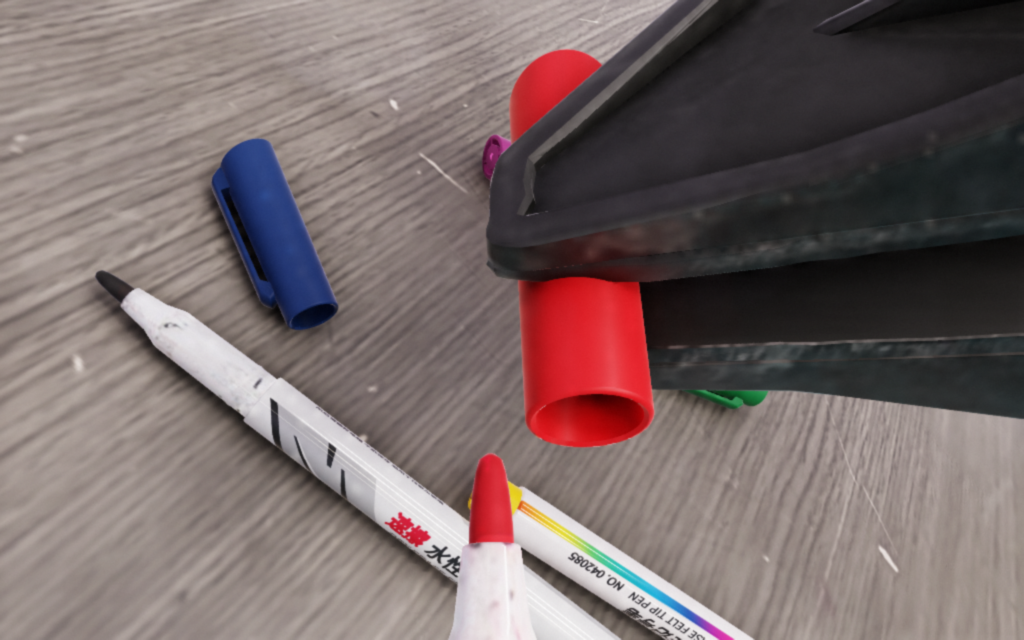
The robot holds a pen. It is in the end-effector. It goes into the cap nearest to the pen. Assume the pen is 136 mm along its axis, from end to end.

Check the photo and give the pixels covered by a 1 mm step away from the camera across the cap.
5.3

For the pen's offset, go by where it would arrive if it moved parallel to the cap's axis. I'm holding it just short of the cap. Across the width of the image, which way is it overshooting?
To the left.

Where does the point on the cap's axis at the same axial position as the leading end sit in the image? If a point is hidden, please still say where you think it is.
(592, 456)

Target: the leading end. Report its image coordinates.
(490, 454)

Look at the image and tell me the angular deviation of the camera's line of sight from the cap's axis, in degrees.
64°

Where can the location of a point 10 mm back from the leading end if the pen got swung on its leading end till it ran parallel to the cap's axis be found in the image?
(490, 582)

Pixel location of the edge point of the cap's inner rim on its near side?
(591, 396)

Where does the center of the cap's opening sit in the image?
(589, 421)

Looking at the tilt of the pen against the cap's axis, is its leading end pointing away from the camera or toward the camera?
toward

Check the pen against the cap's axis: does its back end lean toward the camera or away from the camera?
away

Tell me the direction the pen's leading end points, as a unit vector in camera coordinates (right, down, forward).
[-0.02, -0.92, 0.40]

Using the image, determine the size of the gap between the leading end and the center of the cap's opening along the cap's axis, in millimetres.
3.1 mm

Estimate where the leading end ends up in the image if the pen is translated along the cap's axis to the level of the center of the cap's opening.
(490, 419)

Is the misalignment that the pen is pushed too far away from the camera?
No

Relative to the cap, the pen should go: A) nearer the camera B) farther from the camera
B

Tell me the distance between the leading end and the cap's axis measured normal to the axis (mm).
8.3 mm
